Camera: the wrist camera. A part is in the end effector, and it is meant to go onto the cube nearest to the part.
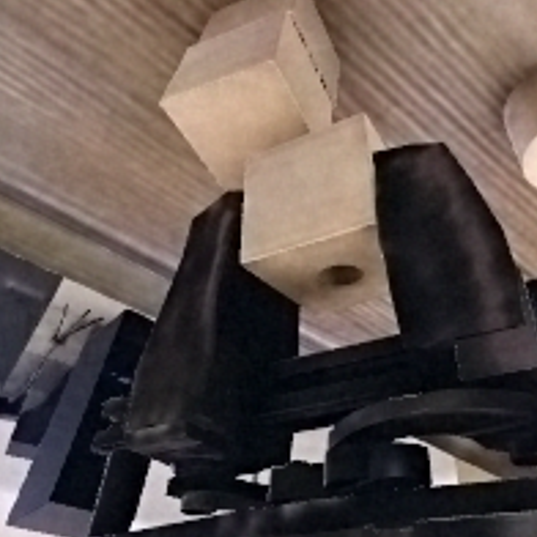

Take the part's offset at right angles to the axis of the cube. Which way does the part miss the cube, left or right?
right

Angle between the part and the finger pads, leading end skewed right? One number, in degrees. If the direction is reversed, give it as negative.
0.2

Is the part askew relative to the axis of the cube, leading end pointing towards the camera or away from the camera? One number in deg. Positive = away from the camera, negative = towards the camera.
-11.2

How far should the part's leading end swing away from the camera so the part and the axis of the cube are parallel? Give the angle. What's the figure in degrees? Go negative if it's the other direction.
11.2

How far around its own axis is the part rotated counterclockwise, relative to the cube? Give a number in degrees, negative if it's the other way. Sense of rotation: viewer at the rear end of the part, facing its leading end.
3.4

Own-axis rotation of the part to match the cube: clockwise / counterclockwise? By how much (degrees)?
Clockwise, 3.4 deg
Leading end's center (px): (332, 172)
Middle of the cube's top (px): (247, 135)
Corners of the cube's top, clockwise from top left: (156, 103), (273, 58), (330, 165), (227, 197)
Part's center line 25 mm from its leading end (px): (338, 266)
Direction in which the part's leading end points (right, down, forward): [-0.08, -0.83, 0.55]
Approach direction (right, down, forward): [0.00, -0.69, 0.72]
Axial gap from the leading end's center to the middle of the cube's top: 7.1 mm
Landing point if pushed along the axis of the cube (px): (333, 153)
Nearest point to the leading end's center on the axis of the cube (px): (243, 154)
